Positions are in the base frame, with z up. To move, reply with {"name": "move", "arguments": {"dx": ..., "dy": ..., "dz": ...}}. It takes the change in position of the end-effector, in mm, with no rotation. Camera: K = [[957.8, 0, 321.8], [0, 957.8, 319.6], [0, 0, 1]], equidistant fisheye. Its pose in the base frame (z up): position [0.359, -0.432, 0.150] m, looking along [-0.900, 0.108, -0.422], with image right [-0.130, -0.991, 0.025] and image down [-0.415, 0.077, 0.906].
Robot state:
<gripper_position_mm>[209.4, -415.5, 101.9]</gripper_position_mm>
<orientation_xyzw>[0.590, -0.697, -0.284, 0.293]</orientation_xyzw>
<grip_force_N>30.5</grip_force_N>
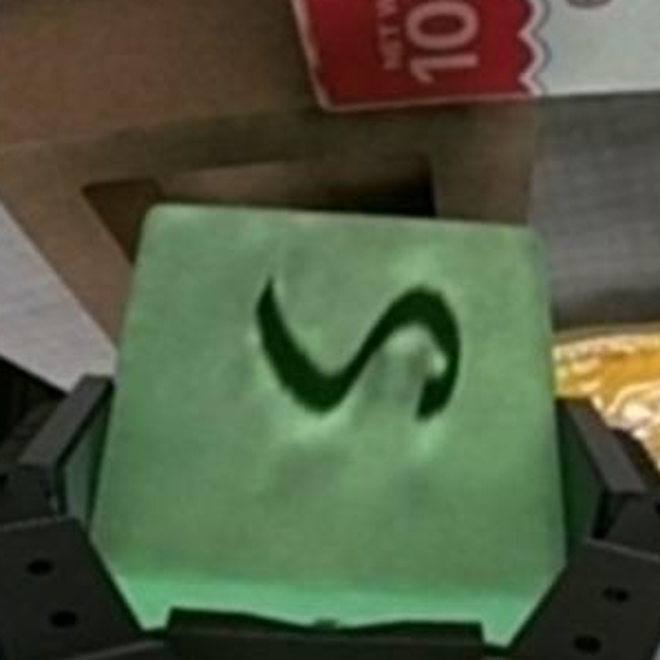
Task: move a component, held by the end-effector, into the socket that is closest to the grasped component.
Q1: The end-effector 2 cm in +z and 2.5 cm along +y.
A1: {"name": "move", "arguments": {"dx": 0.0, "dy": 25.0, "dz": 20.0}}
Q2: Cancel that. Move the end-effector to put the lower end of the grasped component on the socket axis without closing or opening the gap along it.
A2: {"name": "move", "arguments": {"dx": -12.7, "dy": 14.4, "dz": 0.0}}
